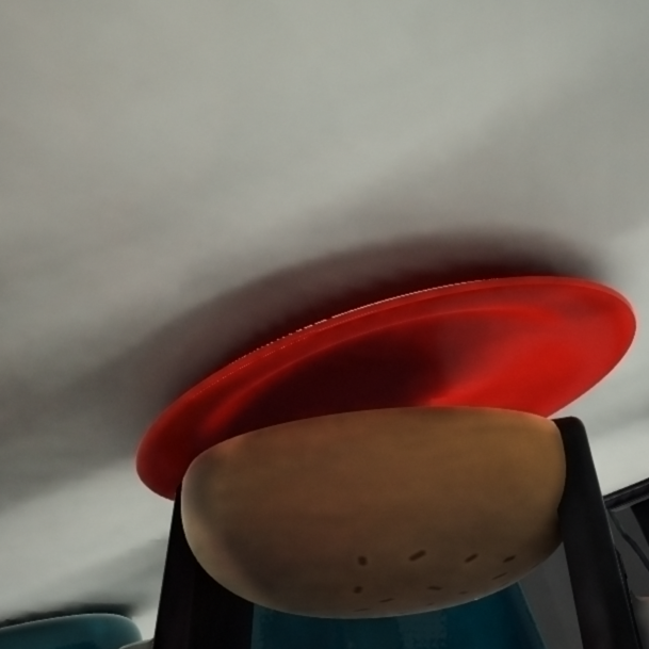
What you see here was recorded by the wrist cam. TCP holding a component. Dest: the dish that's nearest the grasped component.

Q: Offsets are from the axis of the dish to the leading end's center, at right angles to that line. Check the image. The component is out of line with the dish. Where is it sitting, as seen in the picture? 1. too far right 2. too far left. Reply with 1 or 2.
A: 2
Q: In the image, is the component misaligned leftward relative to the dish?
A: Yes
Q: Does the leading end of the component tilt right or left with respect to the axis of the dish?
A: Right
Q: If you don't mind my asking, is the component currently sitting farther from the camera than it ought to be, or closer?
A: closer
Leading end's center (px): (380, 459)
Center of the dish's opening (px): (392, 419)
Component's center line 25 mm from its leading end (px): (393, 615)
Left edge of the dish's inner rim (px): (181, 487)
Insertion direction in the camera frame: [-0.28, -0.81, 0.51]
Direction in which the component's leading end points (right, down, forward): [-0.08, -0.85, 0.52]
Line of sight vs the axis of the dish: 73°
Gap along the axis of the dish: 0.9 cm
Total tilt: 12°
